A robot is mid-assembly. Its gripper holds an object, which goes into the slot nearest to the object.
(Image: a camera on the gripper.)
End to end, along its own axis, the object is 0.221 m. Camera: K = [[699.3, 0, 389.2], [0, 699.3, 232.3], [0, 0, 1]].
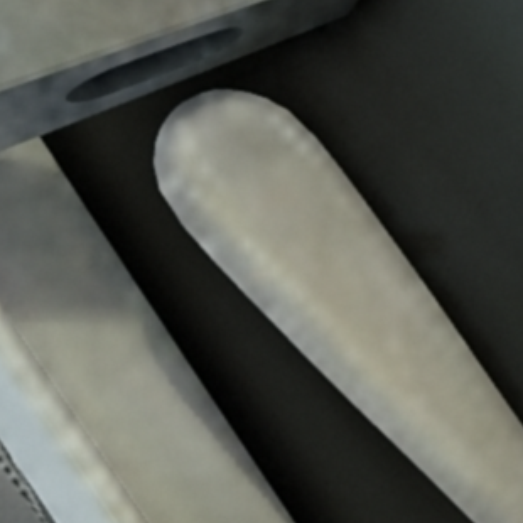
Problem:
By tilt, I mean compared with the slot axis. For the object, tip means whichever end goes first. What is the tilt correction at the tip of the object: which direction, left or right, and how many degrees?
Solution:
Right, 6°
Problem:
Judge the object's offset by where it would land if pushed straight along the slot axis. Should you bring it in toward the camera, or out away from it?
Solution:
In toward the camera
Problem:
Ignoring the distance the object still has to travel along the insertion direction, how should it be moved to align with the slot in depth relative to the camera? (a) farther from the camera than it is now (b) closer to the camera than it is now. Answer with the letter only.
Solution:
b
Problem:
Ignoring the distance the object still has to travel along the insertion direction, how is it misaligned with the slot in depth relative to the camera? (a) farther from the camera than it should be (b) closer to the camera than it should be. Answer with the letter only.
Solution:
a
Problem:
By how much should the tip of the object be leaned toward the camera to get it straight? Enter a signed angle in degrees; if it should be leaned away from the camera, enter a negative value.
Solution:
2°
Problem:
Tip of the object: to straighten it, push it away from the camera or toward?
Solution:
Toward
